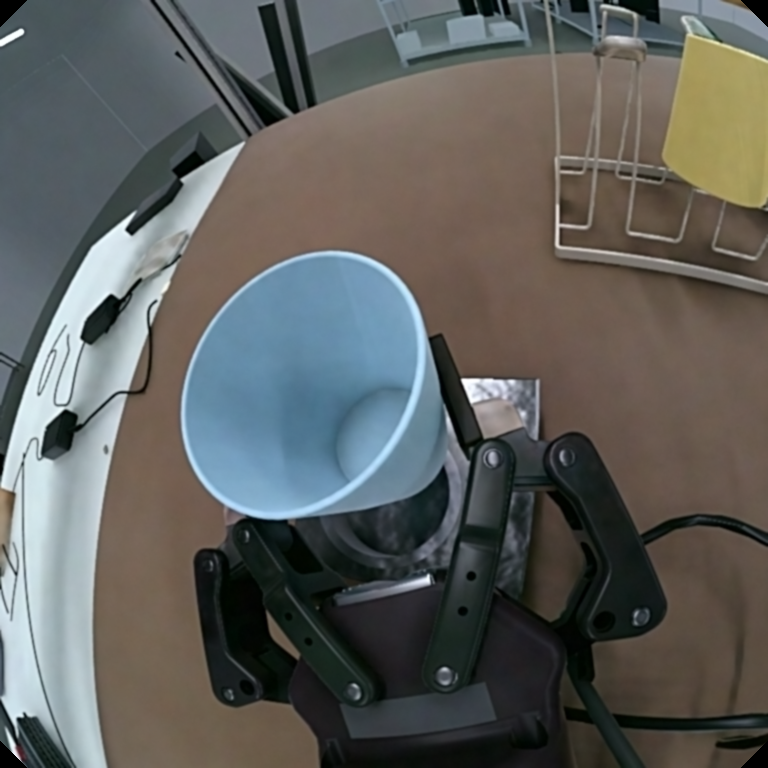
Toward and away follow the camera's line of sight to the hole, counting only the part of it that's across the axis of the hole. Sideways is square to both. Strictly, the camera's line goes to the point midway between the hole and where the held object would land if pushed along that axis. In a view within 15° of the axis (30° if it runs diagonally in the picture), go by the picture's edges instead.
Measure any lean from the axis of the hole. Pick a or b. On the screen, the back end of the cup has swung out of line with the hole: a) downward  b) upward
a

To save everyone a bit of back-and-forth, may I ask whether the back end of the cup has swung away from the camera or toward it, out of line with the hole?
Toward

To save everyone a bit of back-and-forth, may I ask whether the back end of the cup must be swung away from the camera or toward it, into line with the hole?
Away

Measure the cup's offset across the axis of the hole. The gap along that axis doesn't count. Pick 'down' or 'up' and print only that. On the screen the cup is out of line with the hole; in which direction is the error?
up

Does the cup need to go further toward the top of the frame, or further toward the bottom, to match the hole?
Further toward the bottom

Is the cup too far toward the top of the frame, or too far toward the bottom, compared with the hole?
Too far toward the top
